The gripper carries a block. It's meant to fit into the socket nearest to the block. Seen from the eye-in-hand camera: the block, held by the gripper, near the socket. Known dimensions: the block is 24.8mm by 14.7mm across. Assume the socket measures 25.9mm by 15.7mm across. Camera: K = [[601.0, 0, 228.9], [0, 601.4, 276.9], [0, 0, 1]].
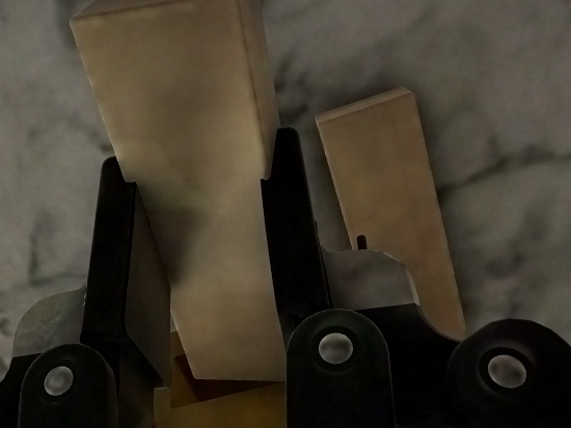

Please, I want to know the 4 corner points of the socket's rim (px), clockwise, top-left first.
(173,356), (276,330), (282,382), (169,409)
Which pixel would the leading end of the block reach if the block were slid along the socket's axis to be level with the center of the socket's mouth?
(258,364)
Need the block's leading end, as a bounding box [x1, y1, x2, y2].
[193, 332, 314, 383]
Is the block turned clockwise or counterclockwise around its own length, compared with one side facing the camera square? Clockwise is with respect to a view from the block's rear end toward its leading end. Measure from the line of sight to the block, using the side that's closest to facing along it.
clockwise
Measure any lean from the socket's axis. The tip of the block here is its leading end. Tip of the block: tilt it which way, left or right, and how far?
8° to the right
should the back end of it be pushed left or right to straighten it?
left
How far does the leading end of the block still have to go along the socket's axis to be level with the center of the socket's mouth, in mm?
2.8 mm
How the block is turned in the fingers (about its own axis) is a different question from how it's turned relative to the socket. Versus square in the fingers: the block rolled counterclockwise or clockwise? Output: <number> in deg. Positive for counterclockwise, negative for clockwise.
-11
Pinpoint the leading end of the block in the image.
(254,356)
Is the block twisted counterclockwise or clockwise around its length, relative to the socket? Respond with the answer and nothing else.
clockwise
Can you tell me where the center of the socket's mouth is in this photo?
(224,368)
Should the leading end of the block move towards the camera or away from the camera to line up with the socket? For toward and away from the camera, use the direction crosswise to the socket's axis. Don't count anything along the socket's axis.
away
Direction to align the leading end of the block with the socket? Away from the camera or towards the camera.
away
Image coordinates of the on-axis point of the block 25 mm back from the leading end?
(232,267)
